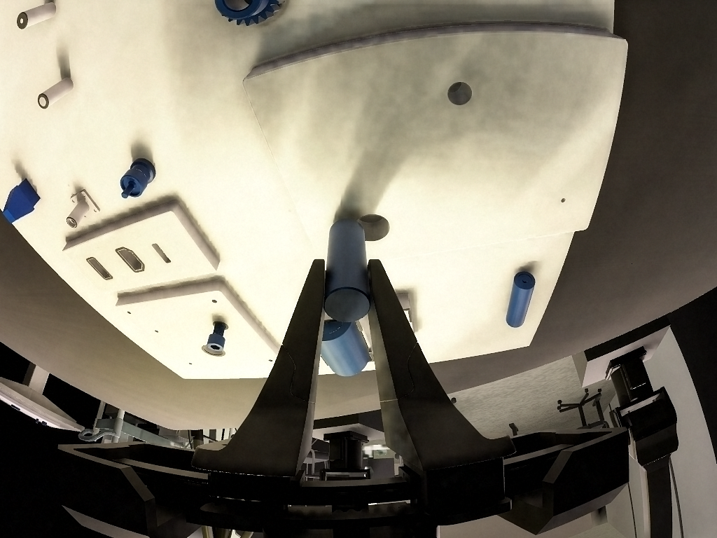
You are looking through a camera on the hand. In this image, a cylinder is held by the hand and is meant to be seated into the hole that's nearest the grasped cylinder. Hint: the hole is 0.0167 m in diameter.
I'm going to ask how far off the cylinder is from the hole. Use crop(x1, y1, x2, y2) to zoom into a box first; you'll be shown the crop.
crop(250, 180, 420, 350)
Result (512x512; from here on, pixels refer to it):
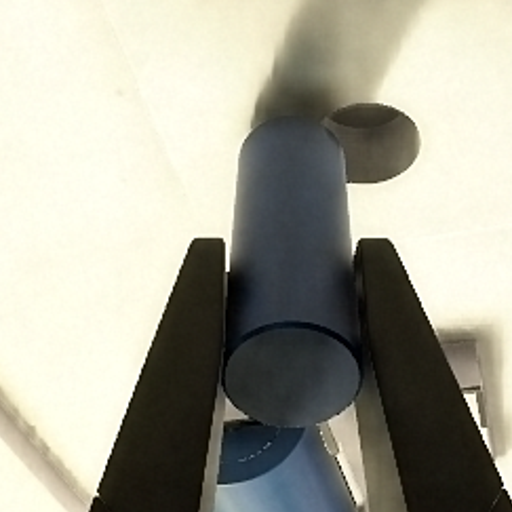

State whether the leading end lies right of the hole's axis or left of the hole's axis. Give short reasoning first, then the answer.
Leading end at [291, 161], hole at [366, 145]
Gap along the axis ≈ 3.7 mm
Pushed straight in, it lands at [291, 145]
Its miss has a component of 75.1 px left
Scale that way ≈ 6.46 px/mm
Offset = 75.1 / 6.46 = 11.6 mm
So: Left

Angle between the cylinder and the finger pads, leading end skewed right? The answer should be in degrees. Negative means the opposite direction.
2

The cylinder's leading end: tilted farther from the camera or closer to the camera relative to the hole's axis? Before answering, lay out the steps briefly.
Leading end at [291, 161]
30 mm back along its center line: [291, 278]
If it were straight, that would be at [288, 317]
The difference has a component of 33.7 px closer to the camera
At about 4.9 px/mm, that's 33.7 / 4.9 = 6.9 mm
Its rear end leans asin(6.9 / 30) = 13° that way, so its leading end points farther from the camera
So: Farther

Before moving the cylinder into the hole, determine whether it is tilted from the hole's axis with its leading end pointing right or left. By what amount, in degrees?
1 deg left
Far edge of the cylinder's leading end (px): [293, 206]
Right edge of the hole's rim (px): [421, 144]
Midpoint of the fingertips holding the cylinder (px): [277, 253]
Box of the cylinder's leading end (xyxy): [238, 114, 343, 206]
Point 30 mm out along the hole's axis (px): [375, 295]
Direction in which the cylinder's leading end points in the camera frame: [-0.03, -0.58, 0.81]
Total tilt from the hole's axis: 13 deg
